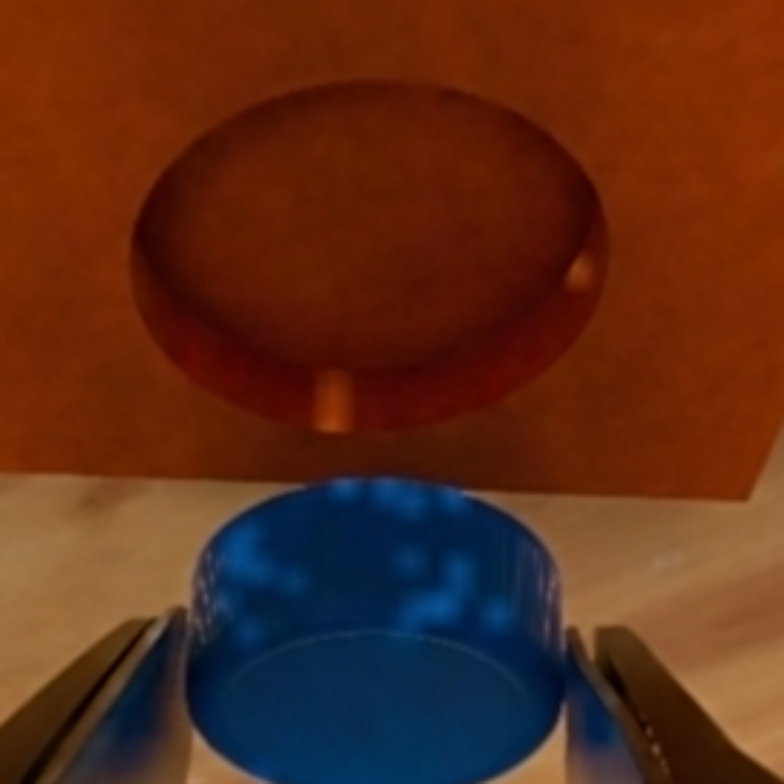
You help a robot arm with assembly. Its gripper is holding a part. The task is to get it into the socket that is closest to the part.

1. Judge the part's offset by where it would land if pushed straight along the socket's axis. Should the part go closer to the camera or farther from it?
Closer

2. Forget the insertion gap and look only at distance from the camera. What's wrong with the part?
Too far from the camera.
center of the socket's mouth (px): x=372, y=275
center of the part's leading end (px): x=377, y=594
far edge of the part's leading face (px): x=385, y=693
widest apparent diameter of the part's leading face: 370 px
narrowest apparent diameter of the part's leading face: 215 px
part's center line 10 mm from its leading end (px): x=375, y=697
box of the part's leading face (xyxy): [190, 477, 560, 693]
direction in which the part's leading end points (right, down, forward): [-0.02, -0.80, 0.60]
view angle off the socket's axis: 44°
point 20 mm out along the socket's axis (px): x=388, y=479
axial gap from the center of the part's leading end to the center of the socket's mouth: 12.5 mm
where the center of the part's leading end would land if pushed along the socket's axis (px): x=369, y=477
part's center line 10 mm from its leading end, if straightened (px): x=384, y=697
